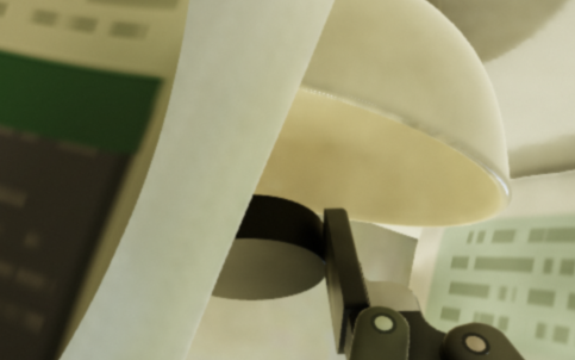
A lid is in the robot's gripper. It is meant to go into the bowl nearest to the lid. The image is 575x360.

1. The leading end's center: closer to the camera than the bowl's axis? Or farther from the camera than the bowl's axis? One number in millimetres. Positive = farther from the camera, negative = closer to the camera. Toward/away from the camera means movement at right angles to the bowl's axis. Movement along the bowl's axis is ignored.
7.8

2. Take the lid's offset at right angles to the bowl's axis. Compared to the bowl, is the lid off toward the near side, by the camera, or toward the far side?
Toward the far side, 7.8 mm.

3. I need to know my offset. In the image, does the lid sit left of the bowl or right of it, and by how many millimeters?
Left of it, 0.8 mm

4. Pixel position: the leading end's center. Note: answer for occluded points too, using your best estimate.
(249, 232)

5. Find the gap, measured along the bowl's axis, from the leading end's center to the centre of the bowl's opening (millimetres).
22.3

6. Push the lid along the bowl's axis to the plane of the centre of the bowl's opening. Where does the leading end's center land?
(266, 169)

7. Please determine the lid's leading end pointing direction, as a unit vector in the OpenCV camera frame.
[0.03, -0.86, 0.51]

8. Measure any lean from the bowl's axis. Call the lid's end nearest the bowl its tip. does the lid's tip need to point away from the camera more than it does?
no

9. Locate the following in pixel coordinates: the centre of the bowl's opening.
(269, 164)

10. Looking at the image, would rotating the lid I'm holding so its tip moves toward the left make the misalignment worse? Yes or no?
Yes

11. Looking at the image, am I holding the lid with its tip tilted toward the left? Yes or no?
Yes

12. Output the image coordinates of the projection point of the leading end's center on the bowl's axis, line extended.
(252, 231)

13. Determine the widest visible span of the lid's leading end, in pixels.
147

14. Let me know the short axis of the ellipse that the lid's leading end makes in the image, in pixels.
70
